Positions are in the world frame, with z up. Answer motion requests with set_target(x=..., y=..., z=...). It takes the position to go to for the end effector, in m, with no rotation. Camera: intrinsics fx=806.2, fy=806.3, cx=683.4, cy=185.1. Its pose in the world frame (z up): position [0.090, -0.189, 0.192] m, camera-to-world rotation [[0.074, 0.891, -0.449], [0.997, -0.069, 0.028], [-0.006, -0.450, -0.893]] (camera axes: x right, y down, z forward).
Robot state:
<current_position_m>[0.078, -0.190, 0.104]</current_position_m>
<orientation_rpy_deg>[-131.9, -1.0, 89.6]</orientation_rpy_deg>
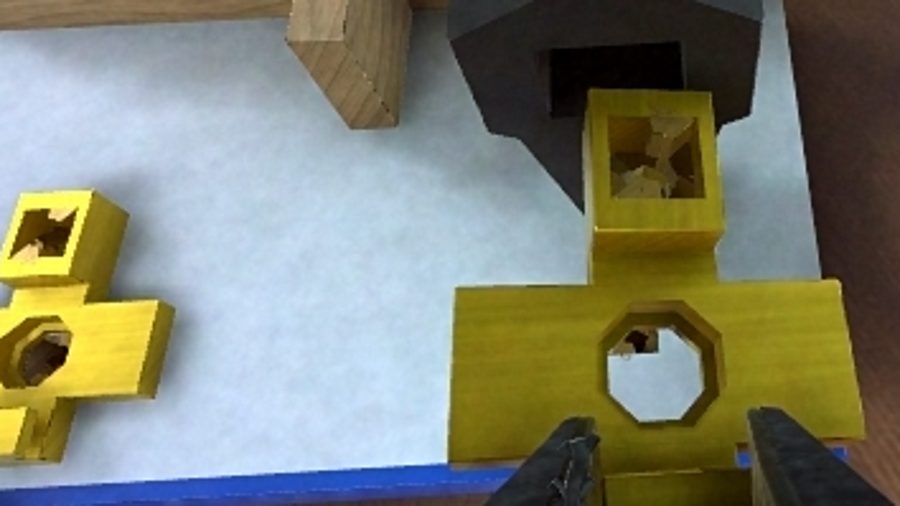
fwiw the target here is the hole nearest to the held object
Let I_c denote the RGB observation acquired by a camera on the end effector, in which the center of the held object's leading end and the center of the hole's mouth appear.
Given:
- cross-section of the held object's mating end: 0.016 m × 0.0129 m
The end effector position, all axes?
[0.078, -0.190, 0.104]

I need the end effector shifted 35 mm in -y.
set_target(x=0.078, y=-0.225, z=0.104)

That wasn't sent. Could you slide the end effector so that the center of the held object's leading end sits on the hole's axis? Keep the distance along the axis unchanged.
set_target(x=0.078, y=-0.194, z=0.107)
